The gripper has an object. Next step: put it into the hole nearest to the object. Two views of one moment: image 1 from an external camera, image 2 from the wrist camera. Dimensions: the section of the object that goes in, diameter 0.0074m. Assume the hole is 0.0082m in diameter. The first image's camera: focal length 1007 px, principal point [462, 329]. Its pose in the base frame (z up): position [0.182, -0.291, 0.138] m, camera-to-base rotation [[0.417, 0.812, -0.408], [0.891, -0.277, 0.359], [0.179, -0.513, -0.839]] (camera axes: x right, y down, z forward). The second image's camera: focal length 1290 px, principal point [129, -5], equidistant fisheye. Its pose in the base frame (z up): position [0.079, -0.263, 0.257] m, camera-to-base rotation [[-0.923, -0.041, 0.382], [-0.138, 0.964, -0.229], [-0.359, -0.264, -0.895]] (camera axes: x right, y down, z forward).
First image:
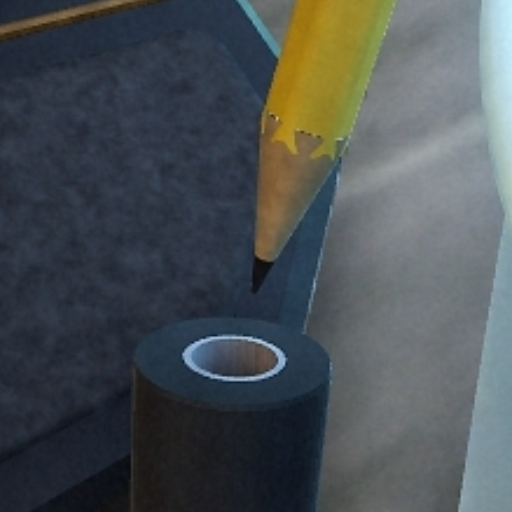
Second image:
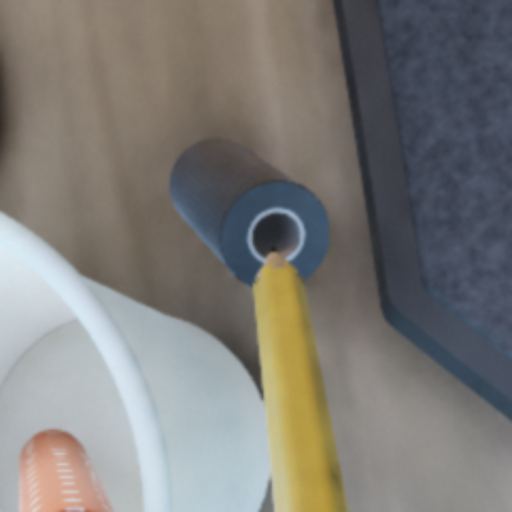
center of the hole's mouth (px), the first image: [235, 357]
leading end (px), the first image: [253, 292]
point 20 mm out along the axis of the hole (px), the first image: [248, 157]
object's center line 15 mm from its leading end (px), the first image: [300, 145]
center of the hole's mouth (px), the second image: [276, 236]
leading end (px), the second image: [273, 248]
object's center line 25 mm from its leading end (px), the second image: [282, 309]
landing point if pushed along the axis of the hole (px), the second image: [261, 238]
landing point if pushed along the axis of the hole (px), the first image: [248, 368]

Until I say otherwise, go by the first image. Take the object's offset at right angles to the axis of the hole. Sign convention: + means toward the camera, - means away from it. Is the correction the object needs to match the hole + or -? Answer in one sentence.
The correction is -.

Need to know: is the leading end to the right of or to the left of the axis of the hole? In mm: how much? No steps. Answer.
1 mm right

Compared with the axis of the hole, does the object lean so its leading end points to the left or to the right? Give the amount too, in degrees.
11.5° left

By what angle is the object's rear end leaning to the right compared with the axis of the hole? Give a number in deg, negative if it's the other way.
11.5

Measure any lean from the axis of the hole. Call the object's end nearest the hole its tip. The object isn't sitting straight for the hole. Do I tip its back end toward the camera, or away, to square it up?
Away
